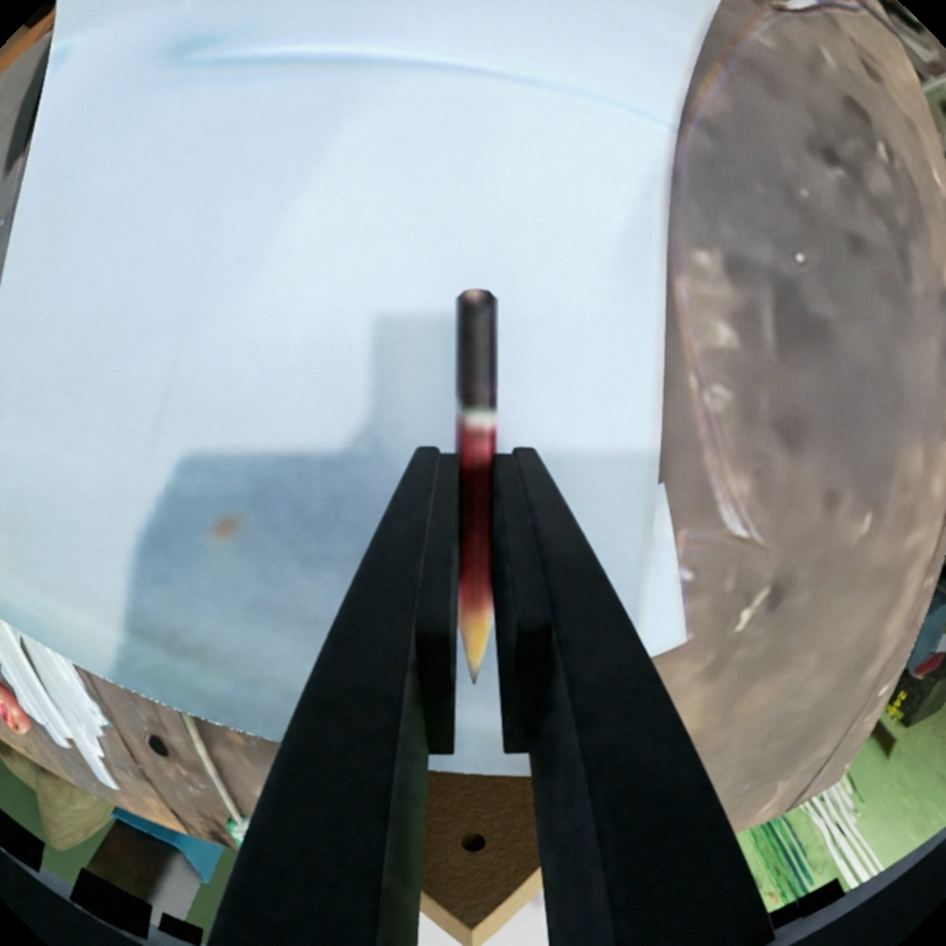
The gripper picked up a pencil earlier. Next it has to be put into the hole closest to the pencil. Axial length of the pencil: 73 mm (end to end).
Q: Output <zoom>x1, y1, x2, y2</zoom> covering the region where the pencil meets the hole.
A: <zoom>230, 476, 700, 946</zoom>
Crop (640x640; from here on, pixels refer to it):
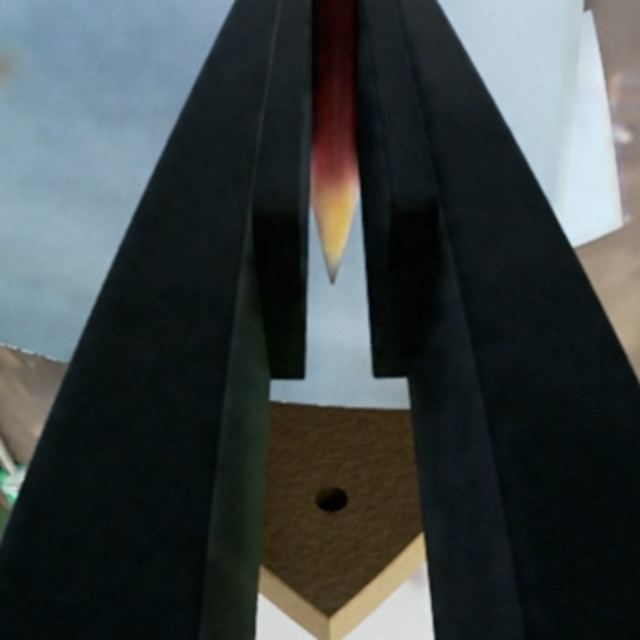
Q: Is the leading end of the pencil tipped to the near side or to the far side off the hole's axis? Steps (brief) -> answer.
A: If it were straight, the pencil would be seen about 49° from end-on
It's seen about 55° from end-on
Its tail end leans 55 - 49 = 6° to the far side, so its leading end points to the near side
Answer: near side
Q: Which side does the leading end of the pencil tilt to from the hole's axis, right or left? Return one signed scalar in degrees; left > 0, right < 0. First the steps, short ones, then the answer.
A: Leading end at [332, 283]
30 mm back along its center line: [334, 88]
If it were straight, that would be at [331, 96]
The difference has a component of 2.5 px right
At about 7.99 px/mm, that's 2.5 / 7.99 = 0.3 mm
Its tail end leans asin(0.3 / 30) = 1° that way, so its leading end points left
Answer: +1
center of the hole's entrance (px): [331, 499]
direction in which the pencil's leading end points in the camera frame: [-0.01, 0.99, 0.13]
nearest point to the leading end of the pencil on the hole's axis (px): [330, 290]
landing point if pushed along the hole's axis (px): [332, 493]
